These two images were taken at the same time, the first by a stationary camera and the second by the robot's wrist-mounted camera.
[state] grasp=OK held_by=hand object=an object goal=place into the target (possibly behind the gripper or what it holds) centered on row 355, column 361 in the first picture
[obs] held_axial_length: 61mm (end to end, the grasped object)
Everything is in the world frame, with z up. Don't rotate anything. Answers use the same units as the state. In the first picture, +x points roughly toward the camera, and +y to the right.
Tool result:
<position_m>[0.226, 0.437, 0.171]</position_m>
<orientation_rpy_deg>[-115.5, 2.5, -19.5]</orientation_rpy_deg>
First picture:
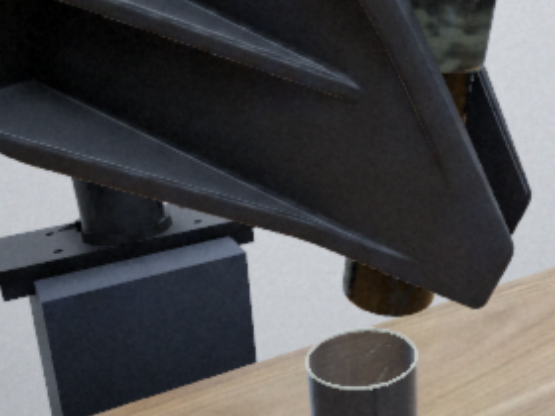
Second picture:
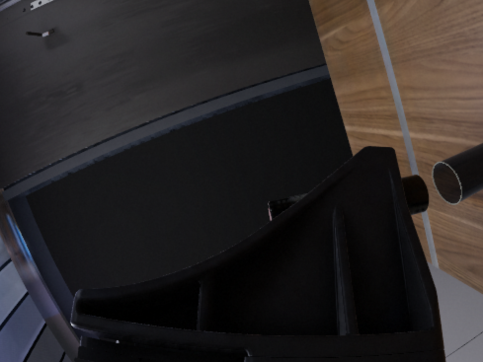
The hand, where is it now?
[0.226, 0.437, 0.171]

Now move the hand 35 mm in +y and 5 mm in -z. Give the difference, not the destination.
[0.000, 0.035, -0.005]

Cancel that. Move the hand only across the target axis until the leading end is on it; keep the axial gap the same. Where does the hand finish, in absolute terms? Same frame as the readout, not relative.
[0.230, 0.432, 0.171]

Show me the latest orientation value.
[-115.5, 2.5, -19.5]
